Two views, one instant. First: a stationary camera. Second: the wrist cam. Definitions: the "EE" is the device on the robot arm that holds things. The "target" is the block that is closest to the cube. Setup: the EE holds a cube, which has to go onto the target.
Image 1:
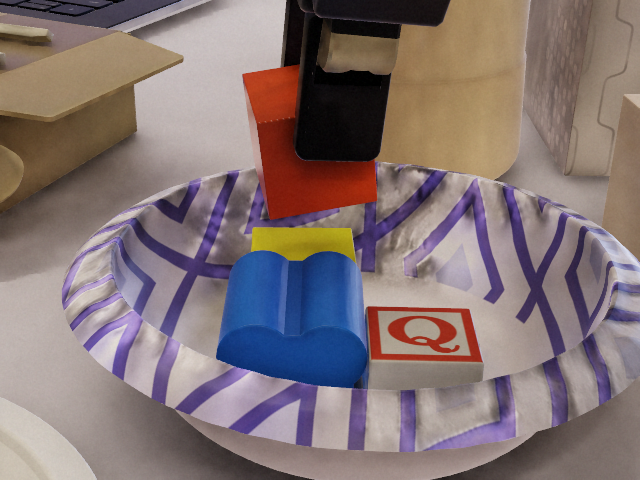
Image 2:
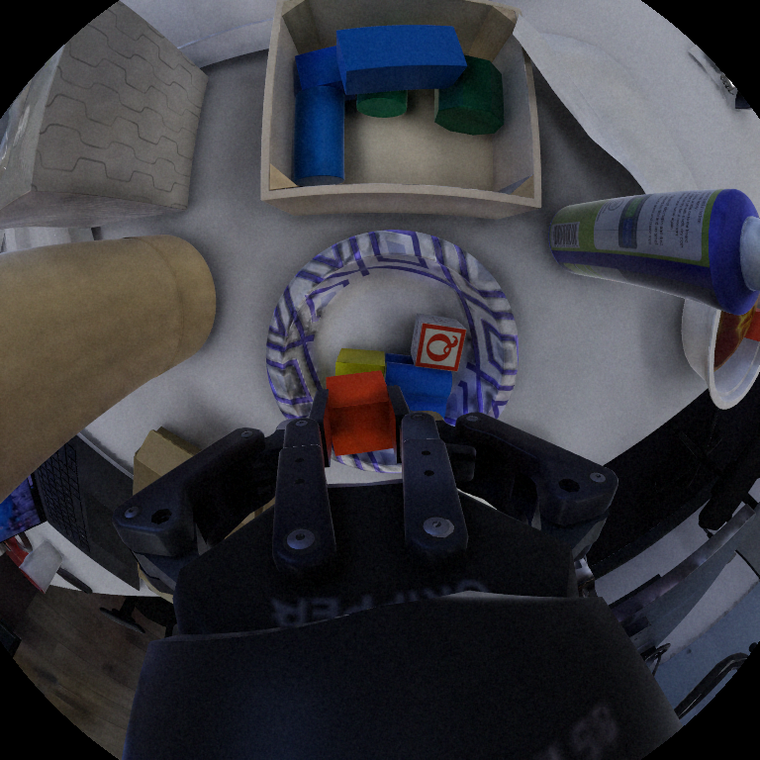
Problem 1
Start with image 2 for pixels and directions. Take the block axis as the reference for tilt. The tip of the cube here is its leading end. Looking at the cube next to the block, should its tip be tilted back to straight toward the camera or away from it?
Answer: Its tip should be tilted back away from the camera.
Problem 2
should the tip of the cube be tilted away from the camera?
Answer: yes
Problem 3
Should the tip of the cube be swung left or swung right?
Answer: It should be swung right.
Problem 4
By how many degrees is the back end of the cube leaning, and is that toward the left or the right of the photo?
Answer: 10°, toward the right.
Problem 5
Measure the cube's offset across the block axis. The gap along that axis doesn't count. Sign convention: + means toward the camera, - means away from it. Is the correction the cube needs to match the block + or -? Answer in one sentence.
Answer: The correction is -.
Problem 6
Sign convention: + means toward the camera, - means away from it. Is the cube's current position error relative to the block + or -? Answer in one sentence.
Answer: The error is +.
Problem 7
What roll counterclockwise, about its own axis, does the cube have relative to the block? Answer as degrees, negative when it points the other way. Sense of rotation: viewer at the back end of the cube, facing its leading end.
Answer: 8
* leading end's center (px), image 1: [314, 182]
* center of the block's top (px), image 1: [303, 248]
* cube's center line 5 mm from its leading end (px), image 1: [312, 167]
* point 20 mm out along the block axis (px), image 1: [304, 182]
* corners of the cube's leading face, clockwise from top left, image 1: [254, 165], [354, 148], [377, 201], [269, 220]
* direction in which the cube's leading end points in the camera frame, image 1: [0.09, 0.81, 0.57]
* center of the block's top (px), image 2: [358, 386]
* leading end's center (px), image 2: [356, 396]
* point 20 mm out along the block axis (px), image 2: [356, 401]
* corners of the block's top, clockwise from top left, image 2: [335, 361], [385, 365], [381, 410], [333, 406]
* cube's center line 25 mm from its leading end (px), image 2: [361, 425]
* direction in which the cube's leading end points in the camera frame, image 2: [-0.16, -0.49, 0.86]
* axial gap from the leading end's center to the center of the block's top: 19.7 mm
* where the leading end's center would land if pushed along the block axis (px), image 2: [358, 382]
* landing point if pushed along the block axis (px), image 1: [312, 247]
